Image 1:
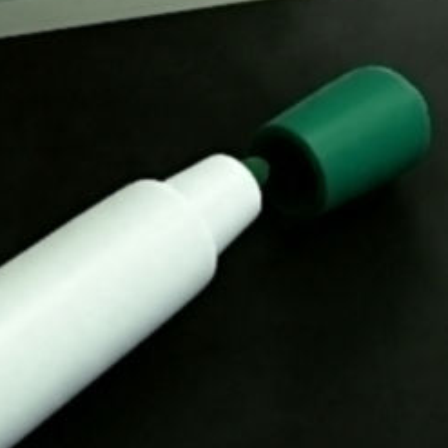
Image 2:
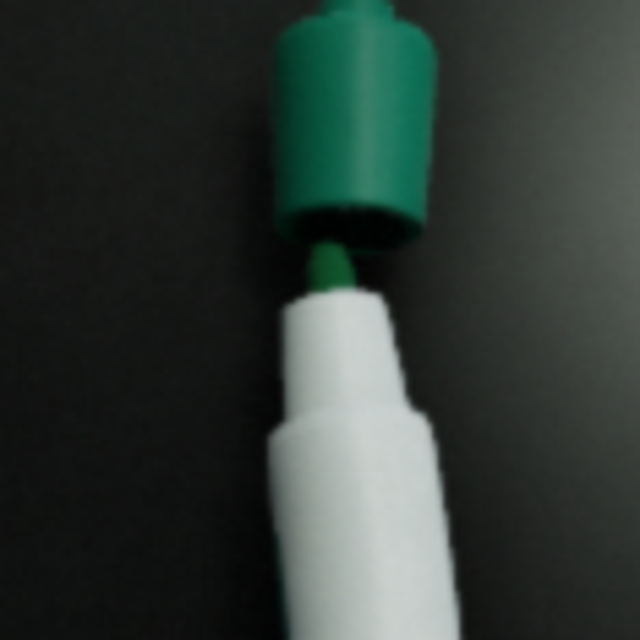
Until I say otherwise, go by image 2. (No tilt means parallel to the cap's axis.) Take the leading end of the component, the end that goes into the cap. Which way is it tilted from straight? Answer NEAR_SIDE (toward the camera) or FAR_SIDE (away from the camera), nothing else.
FAR_SIDE
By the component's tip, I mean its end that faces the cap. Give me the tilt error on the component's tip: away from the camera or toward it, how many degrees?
Away from the camera, 2°
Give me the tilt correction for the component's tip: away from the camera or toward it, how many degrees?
Toward the camera, 2°
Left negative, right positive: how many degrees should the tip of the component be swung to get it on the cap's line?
9°
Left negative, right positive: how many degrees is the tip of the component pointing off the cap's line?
-9°
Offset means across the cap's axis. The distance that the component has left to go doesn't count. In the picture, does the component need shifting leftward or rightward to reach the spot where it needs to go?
It needs shifting rightward.
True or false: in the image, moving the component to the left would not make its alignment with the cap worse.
False
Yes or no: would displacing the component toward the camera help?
No
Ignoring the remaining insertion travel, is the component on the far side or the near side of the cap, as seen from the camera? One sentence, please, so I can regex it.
It is on the near side.
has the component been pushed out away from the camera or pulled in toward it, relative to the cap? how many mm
pulled in toward the camera, 1.4 mm
